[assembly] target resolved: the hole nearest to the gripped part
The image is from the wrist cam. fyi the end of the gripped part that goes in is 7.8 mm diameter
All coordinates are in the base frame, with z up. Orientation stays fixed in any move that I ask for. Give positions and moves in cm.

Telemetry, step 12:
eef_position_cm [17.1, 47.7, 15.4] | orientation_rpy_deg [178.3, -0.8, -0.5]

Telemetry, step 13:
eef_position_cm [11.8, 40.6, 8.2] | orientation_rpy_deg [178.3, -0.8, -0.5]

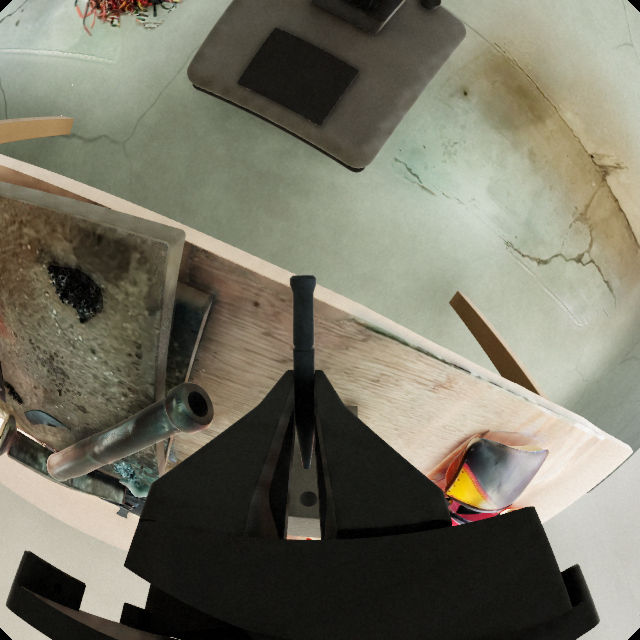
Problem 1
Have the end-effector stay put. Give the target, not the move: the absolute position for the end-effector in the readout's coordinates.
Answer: [11.8, 40.6, 8.2]
